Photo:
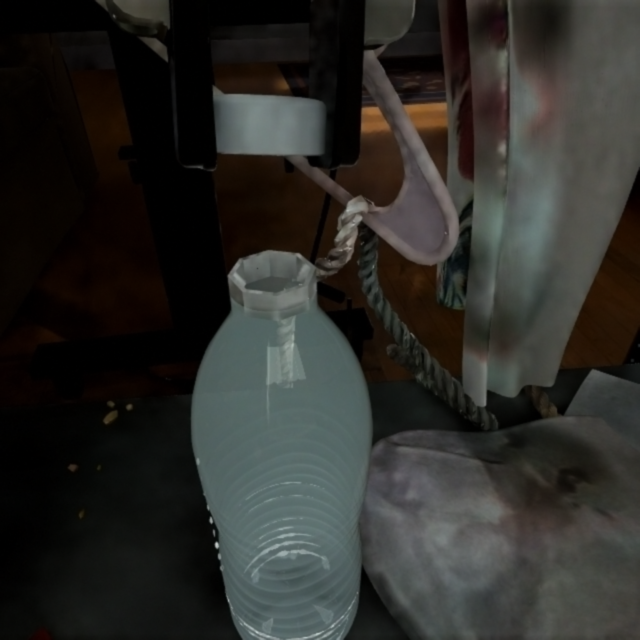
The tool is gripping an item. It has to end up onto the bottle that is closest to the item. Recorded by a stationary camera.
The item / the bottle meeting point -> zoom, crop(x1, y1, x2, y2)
crop(140, 30, 500, 390)
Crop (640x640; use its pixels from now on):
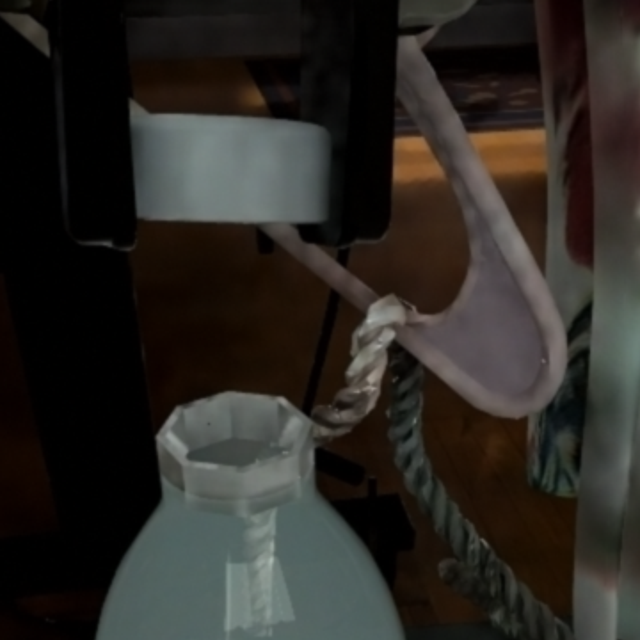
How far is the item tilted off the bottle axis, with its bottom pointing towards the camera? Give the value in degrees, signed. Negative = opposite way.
+17
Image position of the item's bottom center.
(220, 218)
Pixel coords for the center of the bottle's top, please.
(234, 428)
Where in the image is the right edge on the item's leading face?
(329, 222)
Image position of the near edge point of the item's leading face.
(223, 222)
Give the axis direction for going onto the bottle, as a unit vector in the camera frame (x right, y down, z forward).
[0.01, 0.80, 0.60]
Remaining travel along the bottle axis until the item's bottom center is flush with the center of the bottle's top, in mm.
33.3 mm
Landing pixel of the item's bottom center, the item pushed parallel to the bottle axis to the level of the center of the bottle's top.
(237, 429)
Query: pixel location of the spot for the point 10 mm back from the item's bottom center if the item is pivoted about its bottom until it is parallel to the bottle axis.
(214, 141)
